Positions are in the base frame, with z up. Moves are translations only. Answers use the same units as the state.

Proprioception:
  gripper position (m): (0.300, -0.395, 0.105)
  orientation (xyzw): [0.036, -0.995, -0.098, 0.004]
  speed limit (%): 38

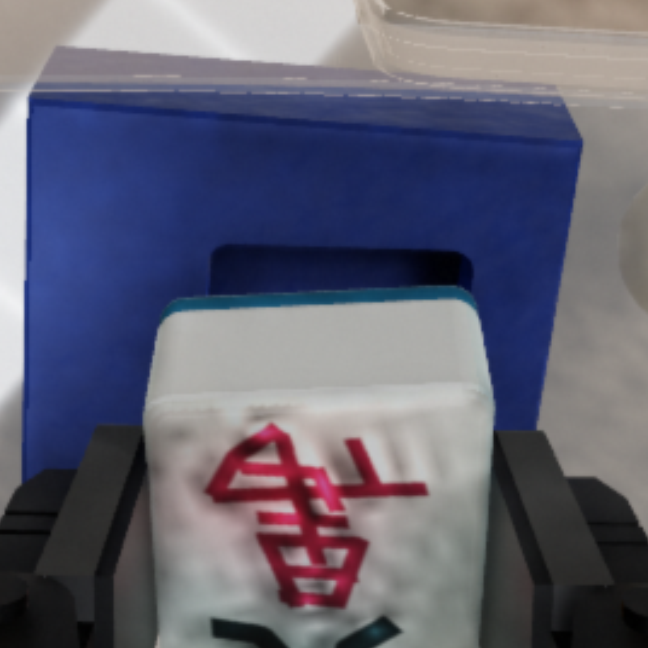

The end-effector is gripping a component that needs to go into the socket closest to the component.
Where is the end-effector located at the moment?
(0.300, -0.395, 0.105)

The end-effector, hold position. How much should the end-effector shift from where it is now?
(0.000, 0.000, 0.000)
